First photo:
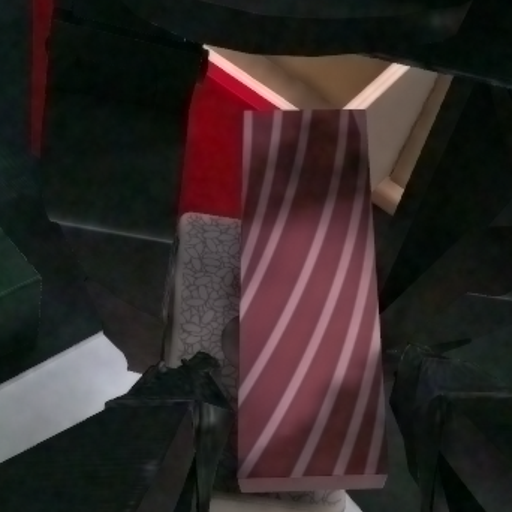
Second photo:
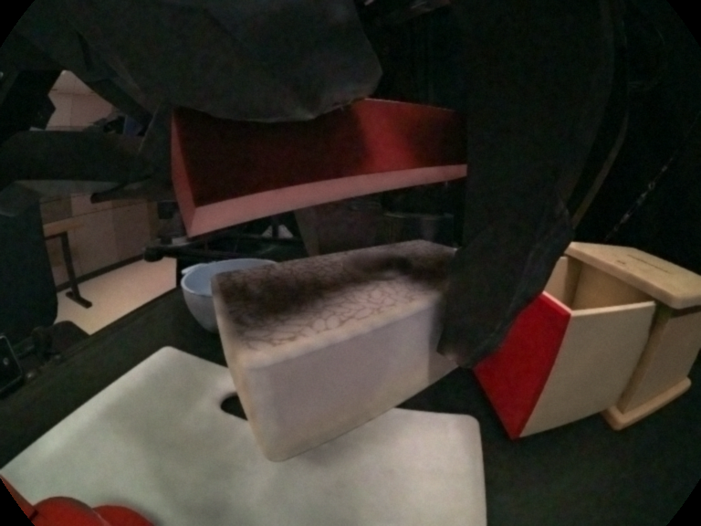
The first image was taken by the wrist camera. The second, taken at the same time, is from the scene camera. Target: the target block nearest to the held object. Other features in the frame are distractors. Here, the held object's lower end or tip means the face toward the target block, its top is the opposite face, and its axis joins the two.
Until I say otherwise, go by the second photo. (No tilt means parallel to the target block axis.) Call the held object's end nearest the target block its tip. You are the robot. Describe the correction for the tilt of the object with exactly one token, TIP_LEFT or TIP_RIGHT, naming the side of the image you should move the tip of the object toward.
TIP_LEFT

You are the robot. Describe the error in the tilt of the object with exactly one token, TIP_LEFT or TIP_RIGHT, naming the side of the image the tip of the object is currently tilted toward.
TIP_RIGHT

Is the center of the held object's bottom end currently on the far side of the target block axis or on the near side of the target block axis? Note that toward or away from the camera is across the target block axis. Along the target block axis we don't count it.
near side

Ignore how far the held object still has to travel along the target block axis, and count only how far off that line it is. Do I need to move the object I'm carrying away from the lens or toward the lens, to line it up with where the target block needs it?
I need to move it away from the lens.

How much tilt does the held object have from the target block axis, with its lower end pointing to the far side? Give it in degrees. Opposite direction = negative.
-6

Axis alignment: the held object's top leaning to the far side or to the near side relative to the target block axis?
far side

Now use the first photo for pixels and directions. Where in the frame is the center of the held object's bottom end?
[308, 301]

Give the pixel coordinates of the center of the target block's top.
[260, 340]

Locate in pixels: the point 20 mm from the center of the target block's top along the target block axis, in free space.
[284, 282]

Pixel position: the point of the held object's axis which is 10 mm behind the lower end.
[308, 275]

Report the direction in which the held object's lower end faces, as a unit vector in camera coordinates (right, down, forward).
[0.04, 0.40, 0.92]

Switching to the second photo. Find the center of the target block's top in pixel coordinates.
[378, 258]

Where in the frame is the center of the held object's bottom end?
[395, 182]

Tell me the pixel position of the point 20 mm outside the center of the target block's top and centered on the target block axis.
[381, 167]

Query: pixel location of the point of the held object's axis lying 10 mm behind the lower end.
[381, 134]

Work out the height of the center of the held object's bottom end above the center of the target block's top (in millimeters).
16.9

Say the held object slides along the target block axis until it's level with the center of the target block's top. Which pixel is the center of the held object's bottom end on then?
[391, 266]

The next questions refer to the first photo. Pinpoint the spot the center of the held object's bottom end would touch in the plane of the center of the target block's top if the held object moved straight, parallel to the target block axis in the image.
[286, 348]
